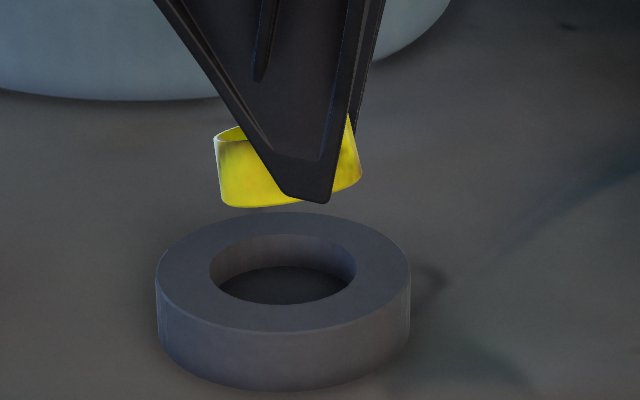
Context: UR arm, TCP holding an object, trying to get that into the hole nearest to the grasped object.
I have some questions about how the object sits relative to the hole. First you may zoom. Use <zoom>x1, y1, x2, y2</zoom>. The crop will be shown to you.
<zoom>120, 50, 470, 400</zoom>
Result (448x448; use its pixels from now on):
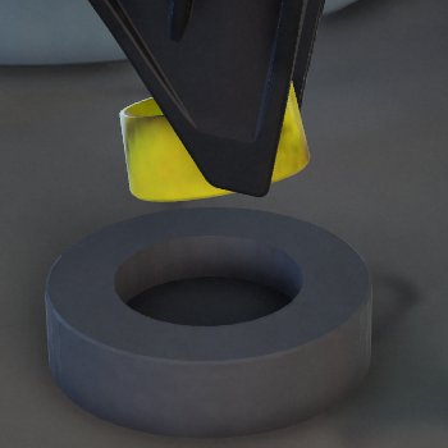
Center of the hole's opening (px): [208, 279]
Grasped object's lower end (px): [221, 178]
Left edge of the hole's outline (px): [113, 281]
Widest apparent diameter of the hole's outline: 189 px
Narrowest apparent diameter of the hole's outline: 90 px
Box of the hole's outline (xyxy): [114, 235, 303, 326]
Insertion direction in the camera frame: [0.01, 0.90, 0.44]
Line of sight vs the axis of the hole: 61 degrees
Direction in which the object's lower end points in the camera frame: [0.18, 0.96, 0.19]
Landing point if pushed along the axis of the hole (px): [223, 300]
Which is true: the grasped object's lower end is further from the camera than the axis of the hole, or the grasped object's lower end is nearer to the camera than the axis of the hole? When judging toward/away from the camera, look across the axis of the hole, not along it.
Nearer
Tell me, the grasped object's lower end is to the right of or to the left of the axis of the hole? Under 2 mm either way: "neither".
Right
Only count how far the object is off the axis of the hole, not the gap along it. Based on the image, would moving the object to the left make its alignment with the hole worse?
No
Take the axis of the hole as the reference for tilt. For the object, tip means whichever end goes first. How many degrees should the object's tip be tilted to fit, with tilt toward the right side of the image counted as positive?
-9°
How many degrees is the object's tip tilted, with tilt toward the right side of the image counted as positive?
9°
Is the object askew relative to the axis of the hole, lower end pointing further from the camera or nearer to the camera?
Nearer
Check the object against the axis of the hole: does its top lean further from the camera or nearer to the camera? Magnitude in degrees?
15 degrees further
